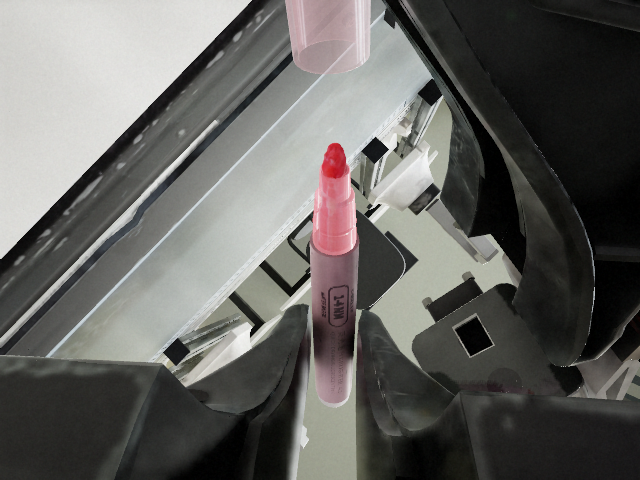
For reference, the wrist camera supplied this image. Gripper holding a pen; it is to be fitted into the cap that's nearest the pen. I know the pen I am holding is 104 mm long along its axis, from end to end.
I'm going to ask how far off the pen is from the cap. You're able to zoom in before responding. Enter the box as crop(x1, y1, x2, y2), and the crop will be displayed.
crop(160, 0, 460, 300)
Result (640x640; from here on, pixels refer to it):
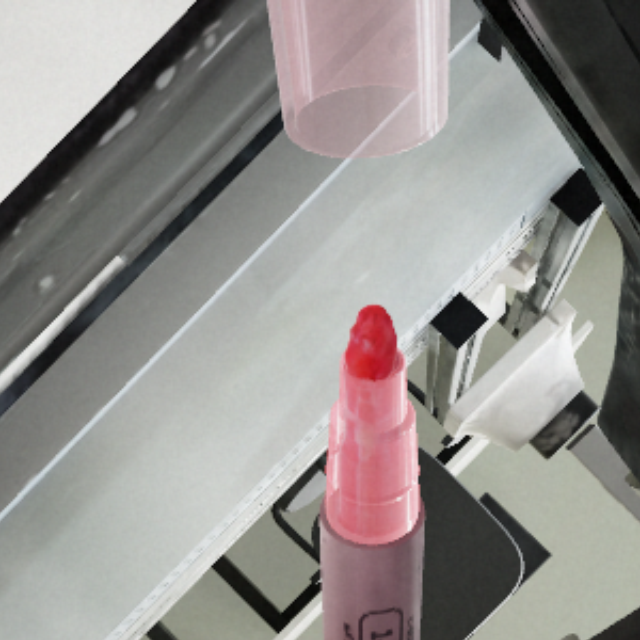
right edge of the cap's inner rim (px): [436, 112]
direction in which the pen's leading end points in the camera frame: [-0.02, -0.68, -0.74]
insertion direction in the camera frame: [-0.08, -0.68, -0.73]
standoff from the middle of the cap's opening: 16.5 mm
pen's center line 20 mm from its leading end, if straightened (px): [385, 469]
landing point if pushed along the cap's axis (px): [363, 128]
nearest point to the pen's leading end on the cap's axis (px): [376, 296]

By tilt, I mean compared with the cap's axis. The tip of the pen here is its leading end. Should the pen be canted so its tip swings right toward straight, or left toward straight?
Left

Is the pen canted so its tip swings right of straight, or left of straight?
Right

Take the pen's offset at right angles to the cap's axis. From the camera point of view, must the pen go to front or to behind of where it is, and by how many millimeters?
To behind, 1.5 mm

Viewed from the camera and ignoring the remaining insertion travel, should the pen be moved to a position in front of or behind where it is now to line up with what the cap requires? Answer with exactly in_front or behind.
behind
